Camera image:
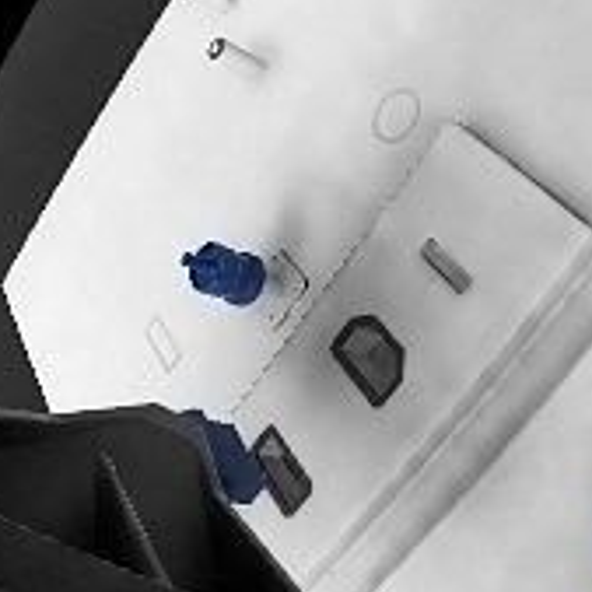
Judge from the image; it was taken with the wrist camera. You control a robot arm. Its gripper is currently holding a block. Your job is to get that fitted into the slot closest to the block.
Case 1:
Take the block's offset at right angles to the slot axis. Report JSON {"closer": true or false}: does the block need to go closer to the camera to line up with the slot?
{"closer": false}
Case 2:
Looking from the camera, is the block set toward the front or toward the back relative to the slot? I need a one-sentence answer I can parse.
It is set toward the front.
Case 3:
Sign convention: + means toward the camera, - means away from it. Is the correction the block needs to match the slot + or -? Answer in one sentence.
The correction is -.
